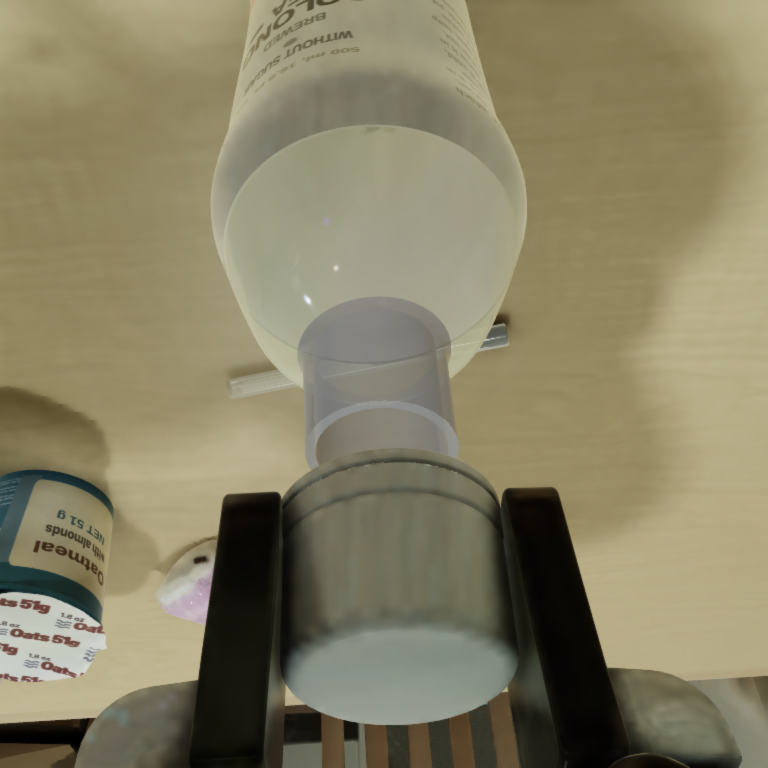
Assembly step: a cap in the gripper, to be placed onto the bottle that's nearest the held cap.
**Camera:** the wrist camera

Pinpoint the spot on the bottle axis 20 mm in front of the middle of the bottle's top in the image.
[388, 561]
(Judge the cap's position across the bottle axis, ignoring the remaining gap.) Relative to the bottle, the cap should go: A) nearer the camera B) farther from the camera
B
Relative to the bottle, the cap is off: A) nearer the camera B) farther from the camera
A
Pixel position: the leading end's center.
[387, 516]
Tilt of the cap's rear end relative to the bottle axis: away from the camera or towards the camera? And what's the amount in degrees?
Towards, 1°
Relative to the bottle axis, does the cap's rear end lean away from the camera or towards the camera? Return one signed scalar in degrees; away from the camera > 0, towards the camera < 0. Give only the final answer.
-1
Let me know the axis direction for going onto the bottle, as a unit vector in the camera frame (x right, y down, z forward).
[-0.04, -0.72, 0.69]
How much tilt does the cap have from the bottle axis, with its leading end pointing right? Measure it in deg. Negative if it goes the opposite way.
0
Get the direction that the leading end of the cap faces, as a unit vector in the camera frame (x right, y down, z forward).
[-0.04, -0.72, 0.70]
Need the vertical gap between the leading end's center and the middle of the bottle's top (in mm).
16 mm
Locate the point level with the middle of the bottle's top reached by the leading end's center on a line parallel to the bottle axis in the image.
[382, 428]
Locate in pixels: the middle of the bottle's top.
[382, 453]
